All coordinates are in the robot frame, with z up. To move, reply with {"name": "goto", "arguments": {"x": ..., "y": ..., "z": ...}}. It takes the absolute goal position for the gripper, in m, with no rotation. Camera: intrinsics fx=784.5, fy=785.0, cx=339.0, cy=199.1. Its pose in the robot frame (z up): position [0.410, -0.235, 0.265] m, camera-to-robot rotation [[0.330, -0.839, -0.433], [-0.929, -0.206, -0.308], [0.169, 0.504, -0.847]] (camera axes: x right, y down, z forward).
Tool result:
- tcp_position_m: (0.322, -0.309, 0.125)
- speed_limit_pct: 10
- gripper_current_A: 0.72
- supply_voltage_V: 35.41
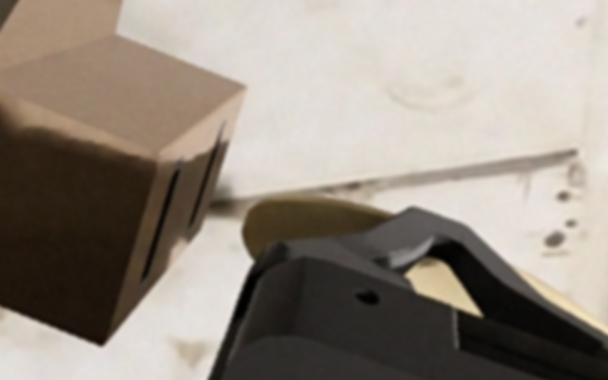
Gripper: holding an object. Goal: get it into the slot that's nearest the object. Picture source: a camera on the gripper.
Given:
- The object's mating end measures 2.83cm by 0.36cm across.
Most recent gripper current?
0.72 A
